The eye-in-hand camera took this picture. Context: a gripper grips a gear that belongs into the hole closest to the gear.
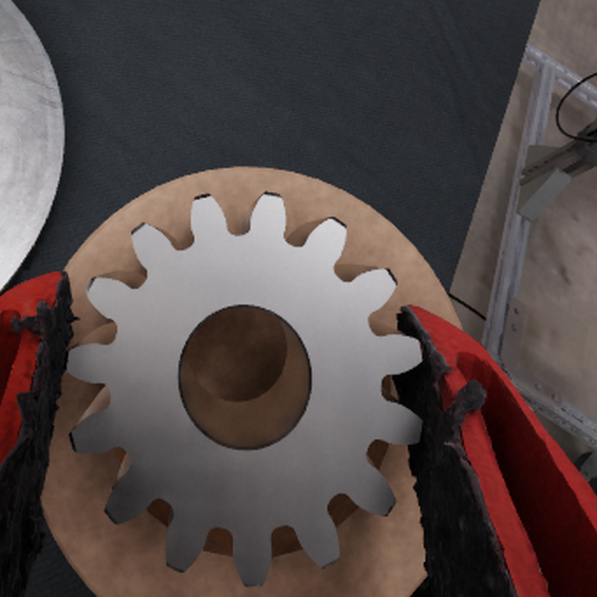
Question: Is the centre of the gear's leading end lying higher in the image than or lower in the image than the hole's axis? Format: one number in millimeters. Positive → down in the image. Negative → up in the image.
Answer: -8
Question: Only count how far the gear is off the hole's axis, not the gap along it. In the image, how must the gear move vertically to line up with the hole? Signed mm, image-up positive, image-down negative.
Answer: -8 mm
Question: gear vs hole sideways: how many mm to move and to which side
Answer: 2 mm, right
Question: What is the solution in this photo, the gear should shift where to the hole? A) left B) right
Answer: B
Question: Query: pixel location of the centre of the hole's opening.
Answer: (249, 397)
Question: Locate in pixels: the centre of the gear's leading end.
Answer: (236, 346)
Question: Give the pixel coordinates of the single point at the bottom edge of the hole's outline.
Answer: (252, 560)
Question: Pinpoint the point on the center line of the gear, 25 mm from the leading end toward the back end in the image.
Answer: (244, 374)
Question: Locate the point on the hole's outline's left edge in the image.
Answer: (107, 397)
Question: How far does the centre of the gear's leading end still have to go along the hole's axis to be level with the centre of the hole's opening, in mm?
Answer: Hard to tell from nearly end-on: probably 2 to 16 mm. A look from the side would settle it.
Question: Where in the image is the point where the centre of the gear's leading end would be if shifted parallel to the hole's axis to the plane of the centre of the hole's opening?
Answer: (234, 340)
